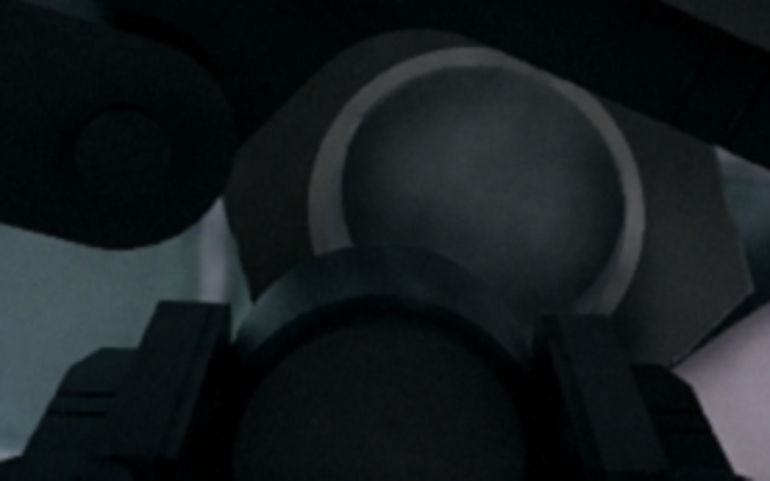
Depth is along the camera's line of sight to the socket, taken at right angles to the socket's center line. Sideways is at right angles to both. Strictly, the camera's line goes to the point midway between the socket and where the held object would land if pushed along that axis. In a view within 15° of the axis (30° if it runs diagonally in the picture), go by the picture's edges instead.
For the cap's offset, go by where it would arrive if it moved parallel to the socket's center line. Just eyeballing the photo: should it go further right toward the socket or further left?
It should go further right.
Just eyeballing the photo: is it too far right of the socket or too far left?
It's too far left.
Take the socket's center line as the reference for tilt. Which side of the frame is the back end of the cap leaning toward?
Right
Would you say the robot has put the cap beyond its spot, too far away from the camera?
Yes
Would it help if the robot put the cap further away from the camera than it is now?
No
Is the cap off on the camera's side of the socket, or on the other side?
the other side
